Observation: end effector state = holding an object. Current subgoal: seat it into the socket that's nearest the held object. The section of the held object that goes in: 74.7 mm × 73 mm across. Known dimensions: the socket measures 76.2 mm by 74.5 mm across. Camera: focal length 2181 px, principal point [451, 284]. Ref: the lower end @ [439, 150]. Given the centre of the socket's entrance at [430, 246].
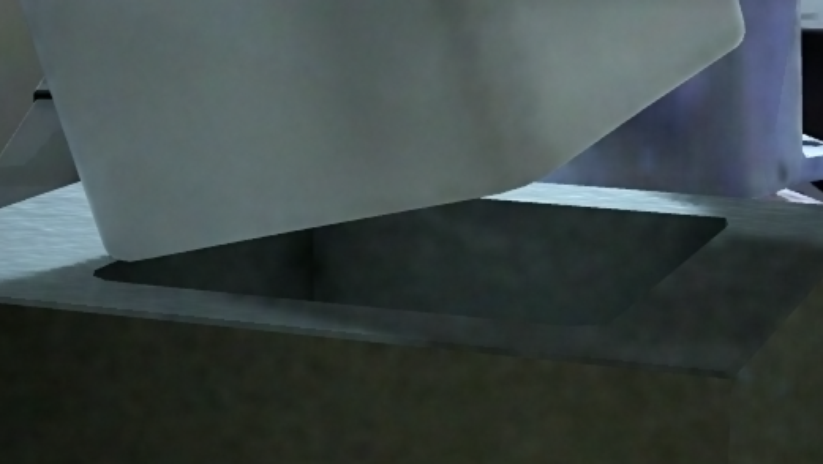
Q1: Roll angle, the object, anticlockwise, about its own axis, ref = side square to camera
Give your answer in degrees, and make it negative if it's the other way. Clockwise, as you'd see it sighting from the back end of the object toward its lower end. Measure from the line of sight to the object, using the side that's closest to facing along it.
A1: -34

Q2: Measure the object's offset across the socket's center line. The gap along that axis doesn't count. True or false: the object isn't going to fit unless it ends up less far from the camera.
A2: False

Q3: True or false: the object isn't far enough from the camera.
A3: True

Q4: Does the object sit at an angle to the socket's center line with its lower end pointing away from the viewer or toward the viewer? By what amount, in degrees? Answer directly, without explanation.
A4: 0°

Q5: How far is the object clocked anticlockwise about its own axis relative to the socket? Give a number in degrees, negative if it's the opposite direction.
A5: -11

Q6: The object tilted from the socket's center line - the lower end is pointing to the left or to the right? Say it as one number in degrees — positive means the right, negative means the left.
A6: 18

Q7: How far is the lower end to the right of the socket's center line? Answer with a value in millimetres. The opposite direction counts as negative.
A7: 1.2

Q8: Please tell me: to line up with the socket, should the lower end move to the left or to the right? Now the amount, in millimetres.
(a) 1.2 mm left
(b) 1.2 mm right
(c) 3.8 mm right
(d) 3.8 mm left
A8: a
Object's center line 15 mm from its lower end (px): [407, 50]
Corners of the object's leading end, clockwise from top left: [97, 271], [371, 119], [760, 36], [532, 191]
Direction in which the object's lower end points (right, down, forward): [0.30, 0.93, 0.22]
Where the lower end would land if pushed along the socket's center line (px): [438, 252]
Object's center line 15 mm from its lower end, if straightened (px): [440, 45]
